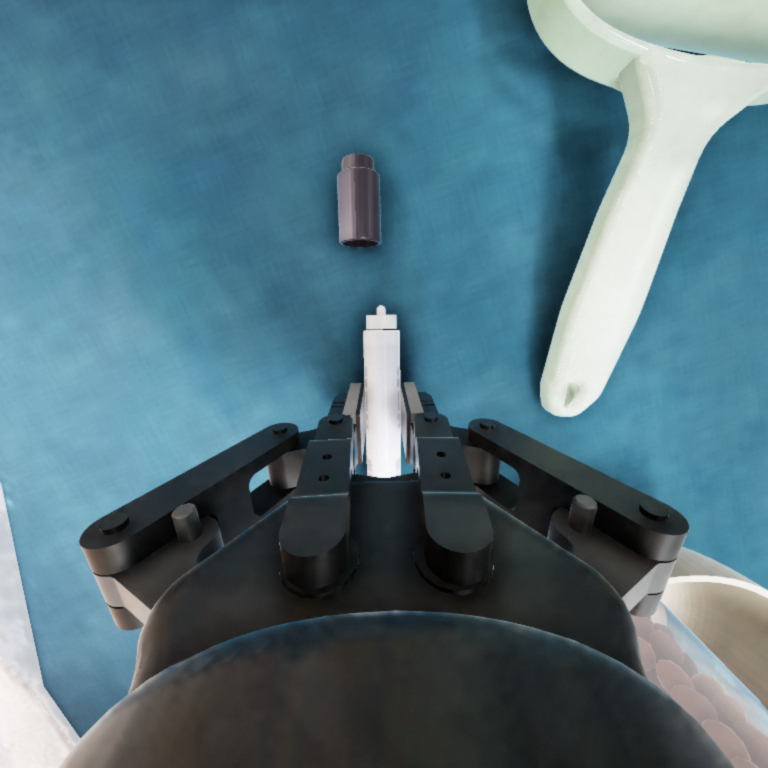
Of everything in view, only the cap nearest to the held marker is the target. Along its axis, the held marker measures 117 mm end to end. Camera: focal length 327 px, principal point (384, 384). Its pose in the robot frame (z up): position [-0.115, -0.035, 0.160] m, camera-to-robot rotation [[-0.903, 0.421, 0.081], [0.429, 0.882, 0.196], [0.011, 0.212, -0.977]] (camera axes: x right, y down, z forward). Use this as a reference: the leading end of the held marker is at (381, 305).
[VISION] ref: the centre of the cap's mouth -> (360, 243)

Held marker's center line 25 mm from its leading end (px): (382, 360)
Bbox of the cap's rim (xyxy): [343, 239, 378, 247]
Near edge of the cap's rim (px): (359, 239)
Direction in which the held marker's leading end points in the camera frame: [-0.02, -0.98, -0.17]
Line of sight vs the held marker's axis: 86.5 deg
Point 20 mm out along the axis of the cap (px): (362, 291)
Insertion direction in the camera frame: [-0.02, -0.98, -0.21]
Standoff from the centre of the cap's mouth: 25.9 mm
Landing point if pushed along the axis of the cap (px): (379, 244)
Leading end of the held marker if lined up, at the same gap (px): (362, 305)
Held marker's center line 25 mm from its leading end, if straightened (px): (382, 360)

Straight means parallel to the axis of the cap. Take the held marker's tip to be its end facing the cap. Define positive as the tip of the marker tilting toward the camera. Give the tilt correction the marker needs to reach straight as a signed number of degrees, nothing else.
2.3

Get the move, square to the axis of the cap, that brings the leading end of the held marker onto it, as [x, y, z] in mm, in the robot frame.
[7.5, -3.4, 1.7]

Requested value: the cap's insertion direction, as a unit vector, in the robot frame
[-0.41, -0.91, 0.00]

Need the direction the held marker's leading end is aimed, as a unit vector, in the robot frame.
[-0.41, -0.91, -0.04]

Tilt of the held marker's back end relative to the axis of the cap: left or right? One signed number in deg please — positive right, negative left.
-0.1

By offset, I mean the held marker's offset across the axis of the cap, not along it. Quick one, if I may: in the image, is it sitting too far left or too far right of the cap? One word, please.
right

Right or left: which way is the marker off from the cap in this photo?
It's off to the right.
